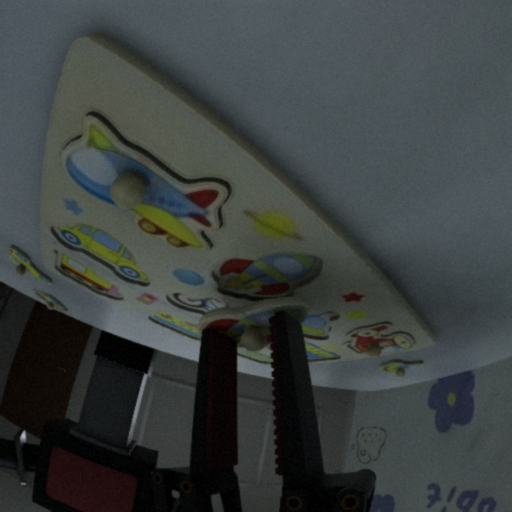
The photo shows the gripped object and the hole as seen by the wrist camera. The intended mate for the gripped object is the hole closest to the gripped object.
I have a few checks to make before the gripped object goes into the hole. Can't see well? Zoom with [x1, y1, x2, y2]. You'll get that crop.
[180, 220, 360, 400]
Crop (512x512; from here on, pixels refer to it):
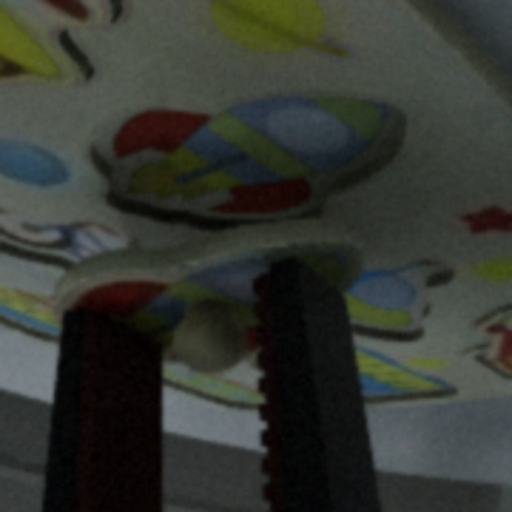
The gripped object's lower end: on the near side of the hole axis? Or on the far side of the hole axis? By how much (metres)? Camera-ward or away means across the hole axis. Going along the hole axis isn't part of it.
Far side, 0.0122 m
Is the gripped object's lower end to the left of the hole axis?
Yes
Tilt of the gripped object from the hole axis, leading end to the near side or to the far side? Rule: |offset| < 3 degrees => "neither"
Far side
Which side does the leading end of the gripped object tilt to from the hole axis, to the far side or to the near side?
Far side
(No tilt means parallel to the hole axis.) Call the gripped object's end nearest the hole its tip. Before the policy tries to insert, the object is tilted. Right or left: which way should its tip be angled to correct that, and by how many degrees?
Right, 9 degrees
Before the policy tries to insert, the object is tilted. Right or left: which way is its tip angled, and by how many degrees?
Left, 9 degrees
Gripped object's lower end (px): [199, 292]
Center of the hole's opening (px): [235, 172]
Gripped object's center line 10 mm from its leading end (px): [199, 341]
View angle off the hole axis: 62 degrees
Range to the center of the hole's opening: 13.9 cm
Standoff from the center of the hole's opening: 0.0200 m
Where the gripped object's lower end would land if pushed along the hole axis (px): [217, 198]
